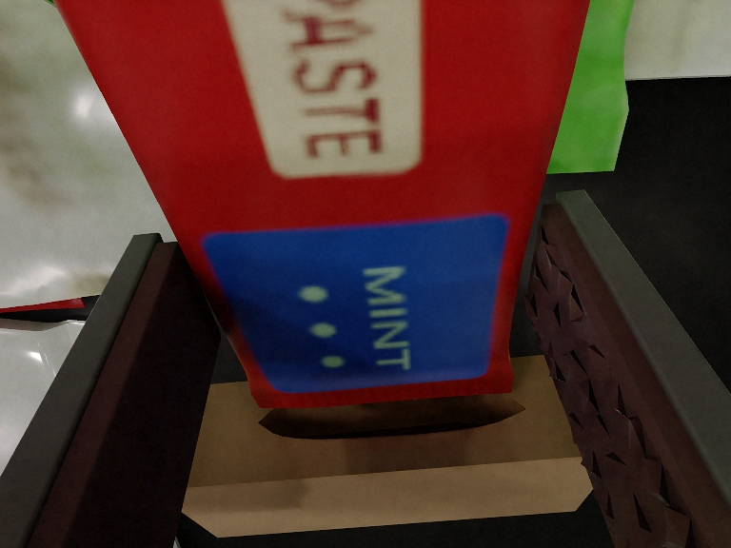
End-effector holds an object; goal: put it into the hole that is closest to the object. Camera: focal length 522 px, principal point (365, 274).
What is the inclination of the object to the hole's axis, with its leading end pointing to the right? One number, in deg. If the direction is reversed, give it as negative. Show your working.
Leading end at (383, 400)
50 mm back along its center line: (350, 209)
If it were straight, that would be at (353, 213)
The difference has a component of 2.7 px to the left
At about 8.63 px/mm, that's 2.7 / 8.63 = 0.3 mm
Its rear end leans asin(0.3 / 50) = 0° that way
Answer: 0

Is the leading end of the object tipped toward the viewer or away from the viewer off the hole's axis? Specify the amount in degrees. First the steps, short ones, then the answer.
If it were straight, the object would be seen about 25° from end-on
It's seen about 26° from end-on
Its rear end leans 26 - 25 = 1° away from the viewer, so its leading end points toward the viewer
Answer: Toward, 1 deg

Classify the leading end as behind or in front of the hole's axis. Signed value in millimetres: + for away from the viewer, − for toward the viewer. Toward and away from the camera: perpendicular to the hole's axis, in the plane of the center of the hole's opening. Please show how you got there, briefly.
Leading end at (383, 400), hole at (389, 414)
Gap along the axis ≈ 2.4 mm
Pushed straight in, it lands at (384, 405)
Its miss has a component of 9.7 px away from the viewer
Scale that way ≈ 4.9 px/mm
Offset = 9.7 / 4.9 = 2.0 mm
Answer: +2.0
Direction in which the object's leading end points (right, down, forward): [0.11, 0.63, 0.77]
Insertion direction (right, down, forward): [0.10, 0.62, 0.78]
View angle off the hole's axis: 24 deg
